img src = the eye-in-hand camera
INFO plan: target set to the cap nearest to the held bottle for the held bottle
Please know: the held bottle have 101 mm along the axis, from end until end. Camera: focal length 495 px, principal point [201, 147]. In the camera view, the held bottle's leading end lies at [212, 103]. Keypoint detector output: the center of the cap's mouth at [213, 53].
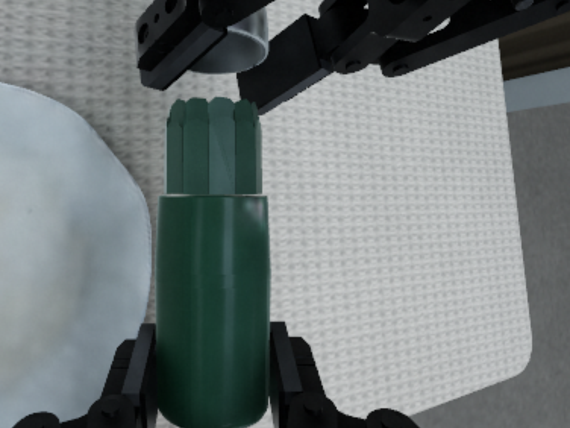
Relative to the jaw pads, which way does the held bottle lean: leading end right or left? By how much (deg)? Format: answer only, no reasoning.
Right, 2°
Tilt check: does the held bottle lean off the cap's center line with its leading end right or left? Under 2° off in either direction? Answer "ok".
ok
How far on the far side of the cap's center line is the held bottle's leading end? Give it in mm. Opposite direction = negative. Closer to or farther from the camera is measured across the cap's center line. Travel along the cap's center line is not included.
-2.0
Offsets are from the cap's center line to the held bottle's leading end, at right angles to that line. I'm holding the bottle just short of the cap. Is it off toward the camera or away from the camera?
It's off toward the camera.
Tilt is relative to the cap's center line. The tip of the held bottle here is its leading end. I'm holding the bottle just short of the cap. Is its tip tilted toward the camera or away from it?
Toward the camera.
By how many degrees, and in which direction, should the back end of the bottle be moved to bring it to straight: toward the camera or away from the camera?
10°, toward the camera
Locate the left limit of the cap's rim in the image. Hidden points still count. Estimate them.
[165, 53]
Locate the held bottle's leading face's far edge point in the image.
[212, 110]
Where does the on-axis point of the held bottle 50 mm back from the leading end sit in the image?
[212, 251]
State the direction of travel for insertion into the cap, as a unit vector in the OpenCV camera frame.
[0.01, -0.97, 0.25]
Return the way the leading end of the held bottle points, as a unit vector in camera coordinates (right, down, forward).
[0.00, -1.00, 0.08]
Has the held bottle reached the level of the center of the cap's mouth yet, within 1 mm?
No
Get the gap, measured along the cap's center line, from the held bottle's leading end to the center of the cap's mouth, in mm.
19.4 mm
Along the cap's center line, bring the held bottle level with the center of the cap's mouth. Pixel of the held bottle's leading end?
[213, 51]
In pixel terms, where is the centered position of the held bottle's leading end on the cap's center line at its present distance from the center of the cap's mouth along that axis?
[213, 105]
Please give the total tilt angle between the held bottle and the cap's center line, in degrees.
10°
